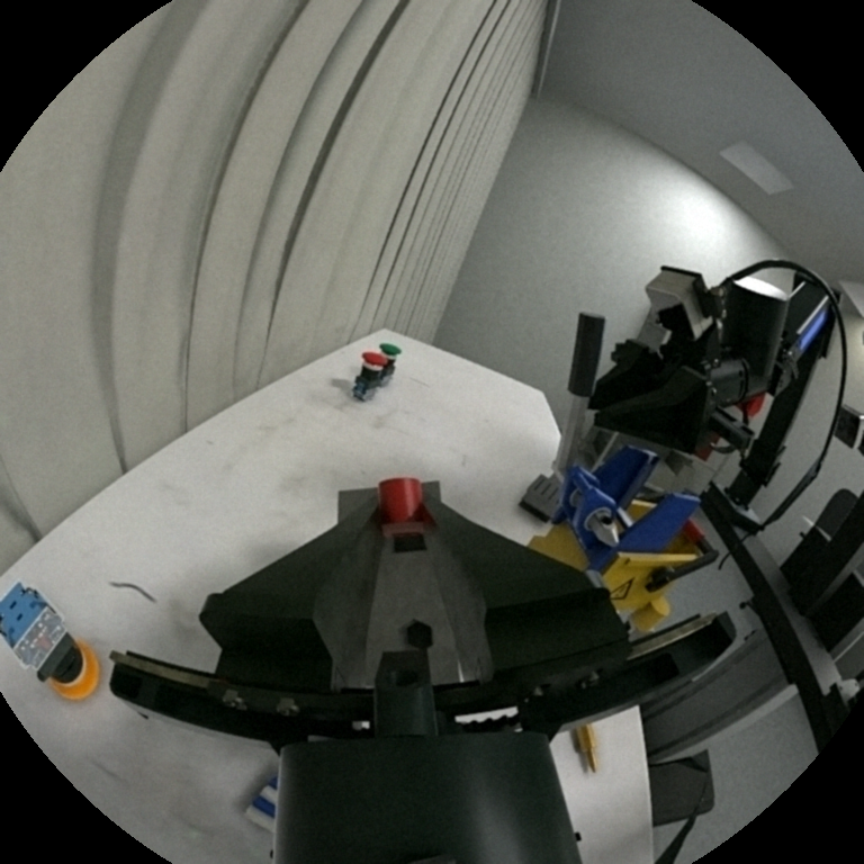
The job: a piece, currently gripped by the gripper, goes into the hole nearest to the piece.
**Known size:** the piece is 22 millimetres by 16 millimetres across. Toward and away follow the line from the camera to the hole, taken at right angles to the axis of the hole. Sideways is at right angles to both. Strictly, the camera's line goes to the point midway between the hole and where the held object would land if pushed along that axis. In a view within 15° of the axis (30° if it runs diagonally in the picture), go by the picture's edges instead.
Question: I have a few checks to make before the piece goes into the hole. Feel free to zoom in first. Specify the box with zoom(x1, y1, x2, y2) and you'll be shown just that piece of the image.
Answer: zoom(310, 410, 480, 580)
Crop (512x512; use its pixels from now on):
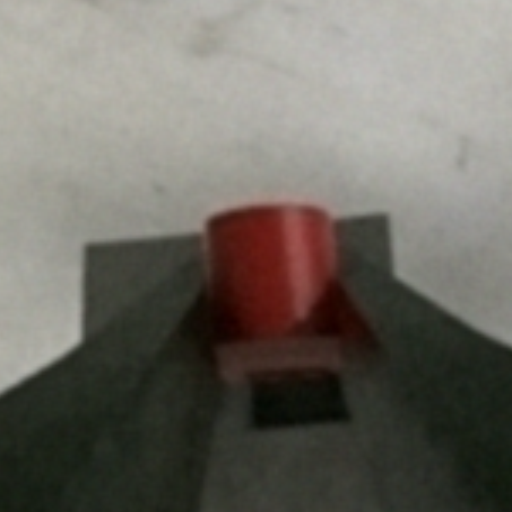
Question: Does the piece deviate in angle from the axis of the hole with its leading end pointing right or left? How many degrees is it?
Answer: left, 2°
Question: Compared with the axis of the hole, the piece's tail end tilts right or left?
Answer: right
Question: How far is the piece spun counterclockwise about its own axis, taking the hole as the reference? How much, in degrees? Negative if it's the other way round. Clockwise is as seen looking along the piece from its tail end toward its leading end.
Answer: 0
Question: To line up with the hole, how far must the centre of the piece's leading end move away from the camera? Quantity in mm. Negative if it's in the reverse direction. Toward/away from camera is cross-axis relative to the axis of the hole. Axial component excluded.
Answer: -5.5
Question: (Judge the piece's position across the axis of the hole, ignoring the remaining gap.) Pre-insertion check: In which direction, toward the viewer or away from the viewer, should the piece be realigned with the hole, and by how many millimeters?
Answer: Toward the viewer, 5.5 mm
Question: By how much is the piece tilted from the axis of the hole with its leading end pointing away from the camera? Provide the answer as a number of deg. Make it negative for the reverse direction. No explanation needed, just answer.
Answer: 12
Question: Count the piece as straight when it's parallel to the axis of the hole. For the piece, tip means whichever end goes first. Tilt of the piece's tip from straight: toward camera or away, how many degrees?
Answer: Away, 12°
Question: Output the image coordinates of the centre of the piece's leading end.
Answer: [284, 333]
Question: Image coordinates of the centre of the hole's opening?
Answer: [292, 374]
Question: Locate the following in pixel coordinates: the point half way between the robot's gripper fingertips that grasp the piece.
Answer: [272, 266]
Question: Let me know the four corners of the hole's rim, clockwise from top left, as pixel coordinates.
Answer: [220, 329], [359, 315], [369, 419], [224, 432]
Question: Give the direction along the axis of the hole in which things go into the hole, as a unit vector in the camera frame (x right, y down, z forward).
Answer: [0.09, 0.52, 0.85]
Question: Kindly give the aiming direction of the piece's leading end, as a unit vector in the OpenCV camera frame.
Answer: [-0.05, 0.37, 0.93]
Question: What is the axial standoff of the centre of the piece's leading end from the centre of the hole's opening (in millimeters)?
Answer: 5.4 mm
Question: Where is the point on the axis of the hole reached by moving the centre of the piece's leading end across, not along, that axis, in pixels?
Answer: [287, 366]
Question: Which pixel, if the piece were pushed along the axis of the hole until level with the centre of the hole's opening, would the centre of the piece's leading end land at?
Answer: [289, 341]
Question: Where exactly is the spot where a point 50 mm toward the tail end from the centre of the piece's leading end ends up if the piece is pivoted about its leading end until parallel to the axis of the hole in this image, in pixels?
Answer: [220, 221]
